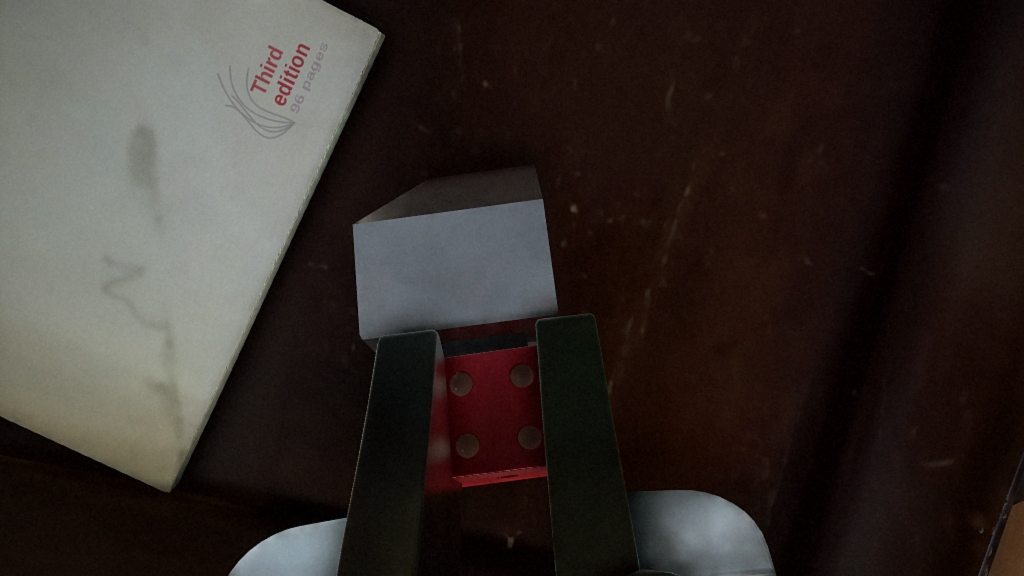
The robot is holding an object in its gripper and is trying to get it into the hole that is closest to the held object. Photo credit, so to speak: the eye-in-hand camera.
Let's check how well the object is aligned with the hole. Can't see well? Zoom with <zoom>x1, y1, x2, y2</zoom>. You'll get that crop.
<zoom>340, 190, 650, 500</zoom>
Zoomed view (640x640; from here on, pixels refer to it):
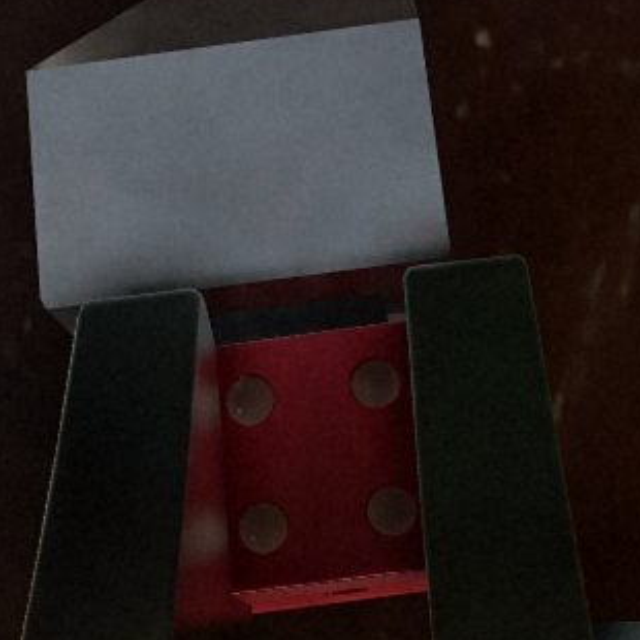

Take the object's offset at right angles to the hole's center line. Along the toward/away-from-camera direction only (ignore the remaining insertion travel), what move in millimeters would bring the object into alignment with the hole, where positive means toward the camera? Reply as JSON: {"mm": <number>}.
{"mm": -9.3}

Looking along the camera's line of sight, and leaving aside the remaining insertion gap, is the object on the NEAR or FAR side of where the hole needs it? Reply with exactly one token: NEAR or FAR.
NEAR

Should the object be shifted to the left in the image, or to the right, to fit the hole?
It should be shifted to the left.

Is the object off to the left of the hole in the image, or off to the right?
It's off to the right.

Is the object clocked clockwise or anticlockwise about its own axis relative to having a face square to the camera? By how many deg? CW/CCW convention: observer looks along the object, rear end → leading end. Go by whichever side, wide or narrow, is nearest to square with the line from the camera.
anticlockwise, 4°

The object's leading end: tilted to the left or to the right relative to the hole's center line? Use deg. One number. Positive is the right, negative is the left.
0
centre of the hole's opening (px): (274,336)
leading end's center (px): (317,357)
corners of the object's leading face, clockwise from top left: (183,349), (427,315), (437,364), (221,394)
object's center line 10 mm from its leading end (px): (336,514)
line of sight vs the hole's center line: 76°
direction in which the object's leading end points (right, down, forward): [-0.12, -0.95, 0.30]
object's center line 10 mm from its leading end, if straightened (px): (335,514)
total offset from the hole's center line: 9.7 mm
